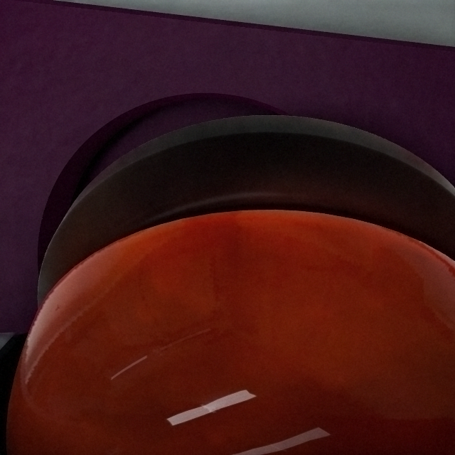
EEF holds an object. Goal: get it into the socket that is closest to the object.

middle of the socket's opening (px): (205, 270)
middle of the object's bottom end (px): (263, 315)
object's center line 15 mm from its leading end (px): (263, 391)
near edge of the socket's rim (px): (237, 95)
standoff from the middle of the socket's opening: 24 mm
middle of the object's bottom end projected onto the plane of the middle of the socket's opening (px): (263, 276)
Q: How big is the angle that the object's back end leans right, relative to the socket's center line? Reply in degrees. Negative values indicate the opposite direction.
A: 4
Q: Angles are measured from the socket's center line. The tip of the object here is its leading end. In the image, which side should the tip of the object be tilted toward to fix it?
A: Right
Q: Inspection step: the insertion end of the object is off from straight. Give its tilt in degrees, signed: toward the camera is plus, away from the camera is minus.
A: 25°
